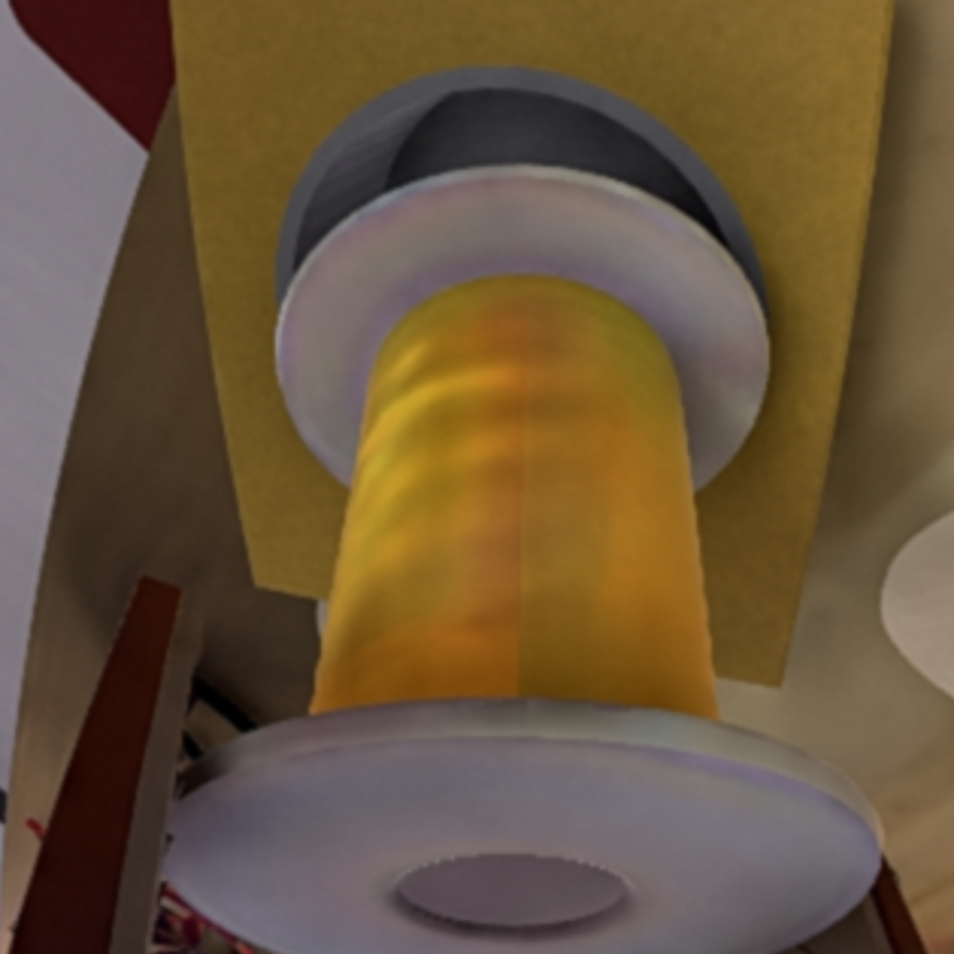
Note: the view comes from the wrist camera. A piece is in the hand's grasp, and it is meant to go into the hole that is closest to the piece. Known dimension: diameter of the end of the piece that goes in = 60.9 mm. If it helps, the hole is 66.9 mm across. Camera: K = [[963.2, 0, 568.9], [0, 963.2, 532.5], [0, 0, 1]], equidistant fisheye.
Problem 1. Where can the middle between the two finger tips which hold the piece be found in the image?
(498, 797)
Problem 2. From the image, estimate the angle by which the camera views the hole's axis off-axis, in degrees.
29°
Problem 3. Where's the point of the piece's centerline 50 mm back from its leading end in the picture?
(506, 741)
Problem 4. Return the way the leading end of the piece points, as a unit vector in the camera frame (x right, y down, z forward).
[-0.01, -0.76, 0.65]
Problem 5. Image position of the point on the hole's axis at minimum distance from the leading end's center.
(465, 368)
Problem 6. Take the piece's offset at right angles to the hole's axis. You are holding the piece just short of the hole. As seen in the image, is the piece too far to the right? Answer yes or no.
Yes
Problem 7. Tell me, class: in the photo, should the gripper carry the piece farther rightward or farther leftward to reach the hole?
It should carry it farther leftward.
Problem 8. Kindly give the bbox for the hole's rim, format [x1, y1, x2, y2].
[293, 88, 746, 520]
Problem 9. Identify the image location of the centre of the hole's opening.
(504, 323)
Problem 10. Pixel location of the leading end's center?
(521, 376)
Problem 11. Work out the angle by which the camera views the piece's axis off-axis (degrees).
41°
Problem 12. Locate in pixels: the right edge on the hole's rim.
(745, 349)
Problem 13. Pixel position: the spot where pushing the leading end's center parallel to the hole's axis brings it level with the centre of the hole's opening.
(554, 330)
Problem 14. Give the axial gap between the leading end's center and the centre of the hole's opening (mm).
15.4 mm
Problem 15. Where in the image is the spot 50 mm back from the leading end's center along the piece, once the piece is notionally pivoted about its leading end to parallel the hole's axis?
(343, 630)
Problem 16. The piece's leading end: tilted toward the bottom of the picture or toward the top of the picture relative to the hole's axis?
up
